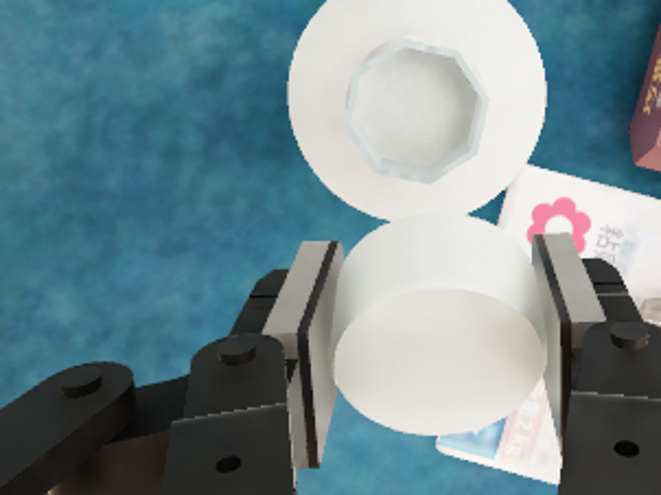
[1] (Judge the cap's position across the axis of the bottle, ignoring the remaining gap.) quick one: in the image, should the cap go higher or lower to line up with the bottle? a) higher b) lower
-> a
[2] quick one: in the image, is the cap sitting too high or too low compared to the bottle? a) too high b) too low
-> b
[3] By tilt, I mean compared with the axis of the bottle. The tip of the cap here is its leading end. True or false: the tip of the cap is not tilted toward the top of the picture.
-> False
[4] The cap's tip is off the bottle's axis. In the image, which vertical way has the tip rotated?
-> Up
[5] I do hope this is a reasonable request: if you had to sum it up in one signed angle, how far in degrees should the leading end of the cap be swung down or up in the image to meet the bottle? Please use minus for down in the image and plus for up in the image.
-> -25°
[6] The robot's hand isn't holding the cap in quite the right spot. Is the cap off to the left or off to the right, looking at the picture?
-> It's off to the right.
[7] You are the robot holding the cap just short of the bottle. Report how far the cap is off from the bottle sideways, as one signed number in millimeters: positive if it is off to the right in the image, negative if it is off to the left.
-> +4 mm
